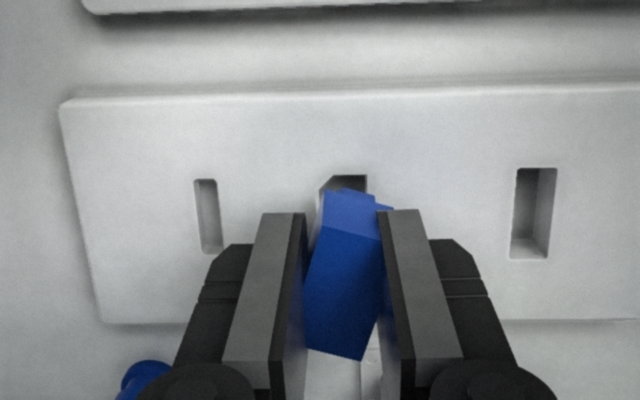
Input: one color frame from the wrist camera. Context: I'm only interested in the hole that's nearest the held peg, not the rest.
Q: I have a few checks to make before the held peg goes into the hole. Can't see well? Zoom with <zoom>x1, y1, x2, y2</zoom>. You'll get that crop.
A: <zoom>270, 150, 460, 340</zoom>
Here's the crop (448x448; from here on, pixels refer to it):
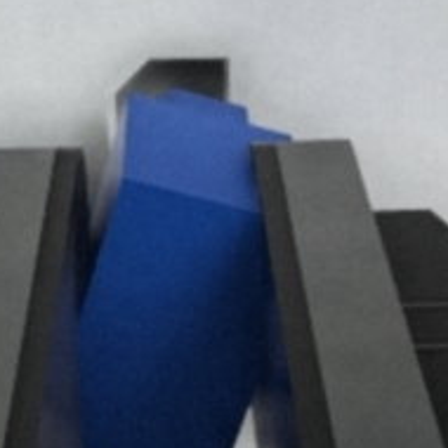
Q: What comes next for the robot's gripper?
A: It's lined up and straight, so push it straight in.
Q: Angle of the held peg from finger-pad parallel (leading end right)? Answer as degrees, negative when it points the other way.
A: 0
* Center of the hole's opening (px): (169, 164)
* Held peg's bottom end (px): (169, 186)
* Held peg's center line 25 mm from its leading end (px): (170, 342)
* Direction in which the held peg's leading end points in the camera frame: [0.03, -0.36, 0.93]
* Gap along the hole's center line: 4.8 mm
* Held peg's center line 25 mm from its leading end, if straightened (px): (165, 347)
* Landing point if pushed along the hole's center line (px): (170, 162)
